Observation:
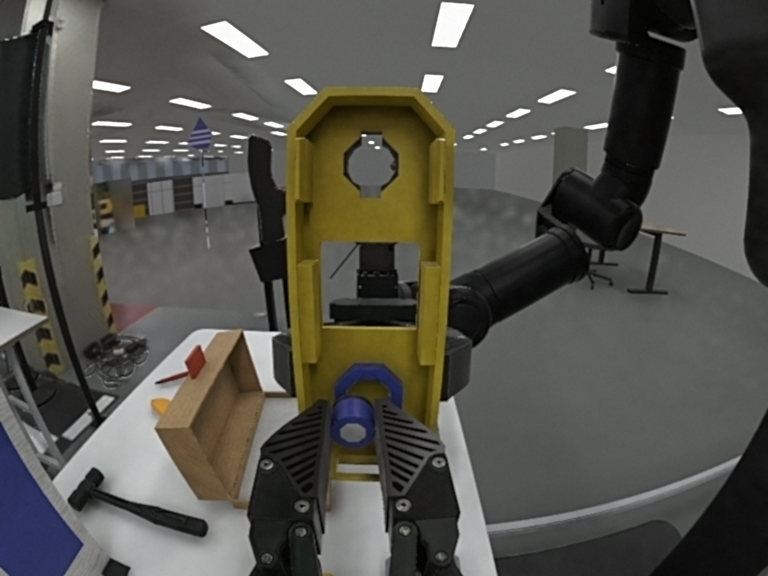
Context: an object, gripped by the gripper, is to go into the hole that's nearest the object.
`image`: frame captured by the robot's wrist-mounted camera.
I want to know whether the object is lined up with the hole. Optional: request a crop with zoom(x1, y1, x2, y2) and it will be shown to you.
zoom(300, 330, 440, 470)
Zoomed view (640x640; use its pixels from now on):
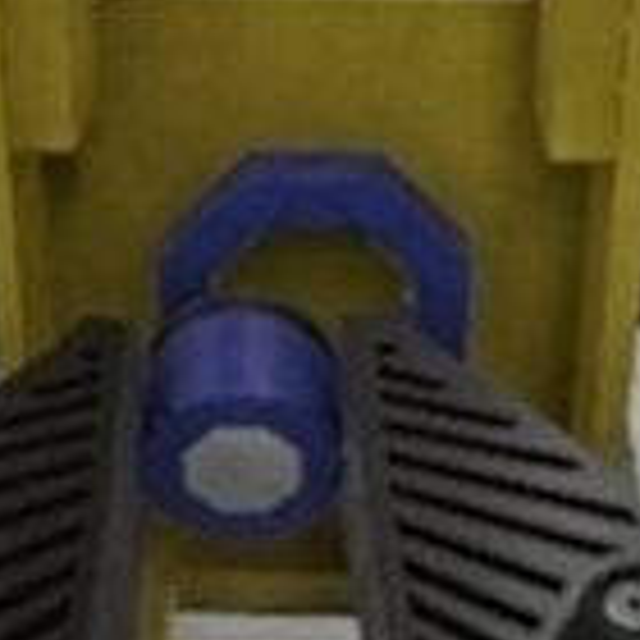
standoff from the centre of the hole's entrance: 2 mm
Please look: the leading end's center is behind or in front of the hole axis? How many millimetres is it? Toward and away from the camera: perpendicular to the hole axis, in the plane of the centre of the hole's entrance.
5 mm behind
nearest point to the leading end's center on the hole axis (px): (311, 330)
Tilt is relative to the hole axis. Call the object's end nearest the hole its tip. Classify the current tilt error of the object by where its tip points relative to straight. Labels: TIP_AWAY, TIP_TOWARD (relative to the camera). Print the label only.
TIP_TOWARD
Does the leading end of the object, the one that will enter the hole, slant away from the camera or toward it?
toward
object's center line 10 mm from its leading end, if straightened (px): (234, 406)
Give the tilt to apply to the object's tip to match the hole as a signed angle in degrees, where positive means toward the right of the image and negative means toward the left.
+5°
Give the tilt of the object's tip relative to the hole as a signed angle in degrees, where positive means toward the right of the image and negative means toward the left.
-5°
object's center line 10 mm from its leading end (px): (241, 413)
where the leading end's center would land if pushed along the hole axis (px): (241, 346)
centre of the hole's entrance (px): (311, 319)
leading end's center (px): (240, 358)
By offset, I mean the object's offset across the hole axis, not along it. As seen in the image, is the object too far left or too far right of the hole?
Too far left
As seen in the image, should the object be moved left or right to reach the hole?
Right
